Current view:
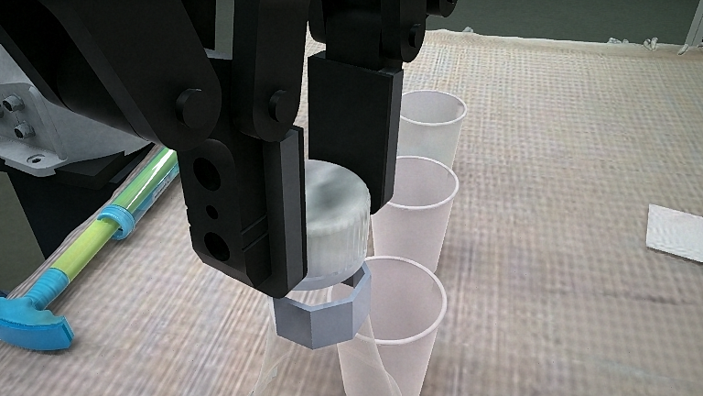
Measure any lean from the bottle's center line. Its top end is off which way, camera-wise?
Away from the camera.
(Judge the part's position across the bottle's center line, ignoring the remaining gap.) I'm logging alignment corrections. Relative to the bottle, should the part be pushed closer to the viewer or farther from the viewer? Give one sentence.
It should be pushed closer to the viewer.
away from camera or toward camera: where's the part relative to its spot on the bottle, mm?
away from camera, 5 mm
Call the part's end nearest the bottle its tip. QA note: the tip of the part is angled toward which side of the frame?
Left
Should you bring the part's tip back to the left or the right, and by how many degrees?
The right, 3°
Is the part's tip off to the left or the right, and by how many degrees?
The left, 3°
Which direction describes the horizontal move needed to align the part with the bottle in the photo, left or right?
Right
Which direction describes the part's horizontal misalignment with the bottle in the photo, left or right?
Left
